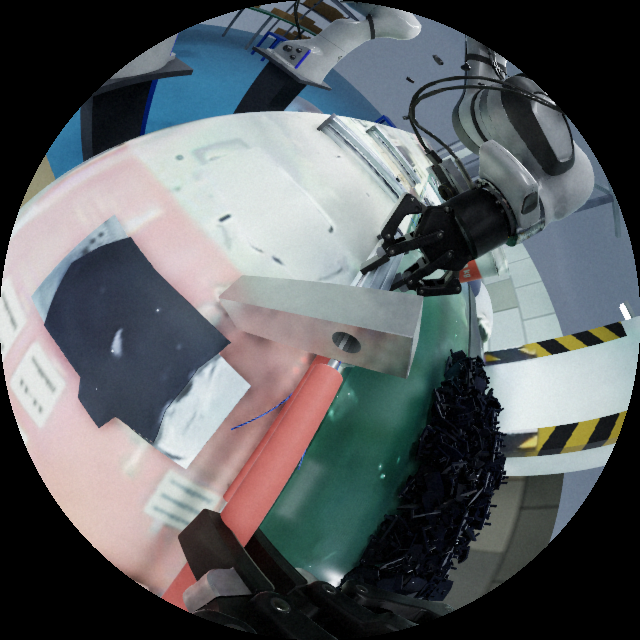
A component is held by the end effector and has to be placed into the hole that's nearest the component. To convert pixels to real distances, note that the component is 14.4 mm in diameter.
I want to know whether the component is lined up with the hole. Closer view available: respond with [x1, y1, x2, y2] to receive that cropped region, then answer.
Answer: [190, 300, 370, 480]
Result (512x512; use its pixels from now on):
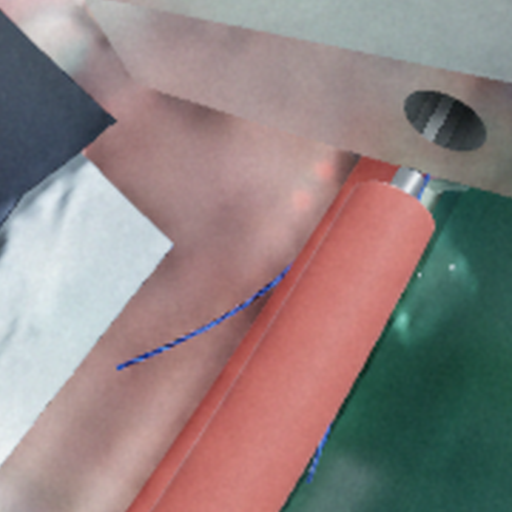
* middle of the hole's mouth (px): [444, 122]
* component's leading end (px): [412, 174]
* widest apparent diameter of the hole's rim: 90 px
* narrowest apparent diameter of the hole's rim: 50 px
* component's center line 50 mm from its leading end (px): [253, 449]
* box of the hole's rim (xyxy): [403, 90, 486, 151]
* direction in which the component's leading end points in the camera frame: [0.45, -0.68, 0.58]

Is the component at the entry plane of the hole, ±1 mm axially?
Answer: no
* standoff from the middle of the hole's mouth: 10 mm
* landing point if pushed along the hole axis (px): [437, 129]
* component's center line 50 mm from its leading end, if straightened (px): [249, 447]

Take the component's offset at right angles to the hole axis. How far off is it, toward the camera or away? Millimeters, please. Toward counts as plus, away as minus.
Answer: -3 mm

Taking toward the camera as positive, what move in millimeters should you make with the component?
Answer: 3 mm

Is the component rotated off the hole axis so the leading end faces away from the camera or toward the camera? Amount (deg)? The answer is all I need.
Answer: away, 0.4°
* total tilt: 0.8°
